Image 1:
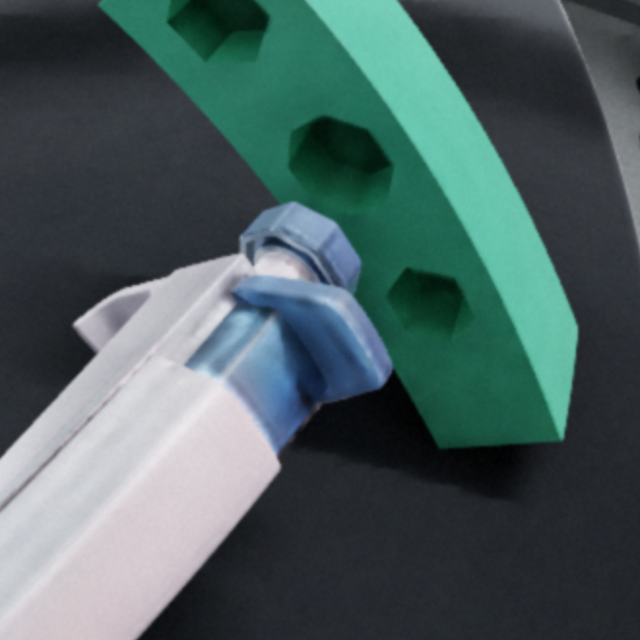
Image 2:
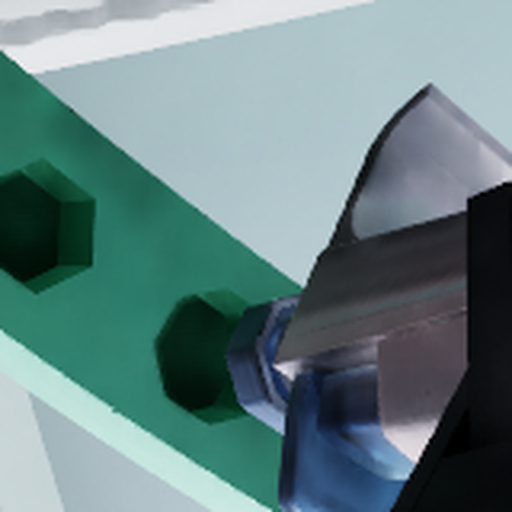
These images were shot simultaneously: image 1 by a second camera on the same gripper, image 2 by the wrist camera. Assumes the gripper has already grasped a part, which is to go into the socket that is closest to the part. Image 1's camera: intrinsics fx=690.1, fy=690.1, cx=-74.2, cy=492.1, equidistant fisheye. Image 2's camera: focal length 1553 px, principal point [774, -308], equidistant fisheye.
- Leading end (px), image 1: [311, 249]
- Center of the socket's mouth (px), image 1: [339, 166]
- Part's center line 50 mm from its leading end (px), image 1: [107, 493]
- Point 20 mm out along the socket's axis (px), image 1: [307, 231]
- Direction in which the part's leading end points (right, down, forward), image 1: [0.69, -0.73, 0.03]
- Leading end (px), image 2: [281, 366]
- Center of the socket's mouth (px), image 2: [217, 356]
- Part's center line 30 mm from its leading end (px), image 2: [430, 337]
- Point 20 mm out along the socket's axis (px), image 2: [281, 362]
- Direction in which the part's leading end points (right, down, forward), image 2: [-0.79, 0.40, 0.46]
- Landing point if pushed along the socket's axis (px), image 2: [206, 358]
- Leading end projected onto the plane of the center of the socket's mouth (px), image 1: [349, 170]

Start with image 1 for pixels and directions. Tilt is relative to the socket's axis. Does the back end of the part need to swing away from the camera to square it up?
No

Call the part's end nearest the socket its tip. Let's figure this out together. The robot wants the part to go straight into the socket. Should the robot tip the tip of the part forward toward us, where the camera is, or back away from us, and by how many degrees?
Back away from us, 9 degrees.

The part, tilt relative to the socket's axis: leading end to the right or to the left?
Right
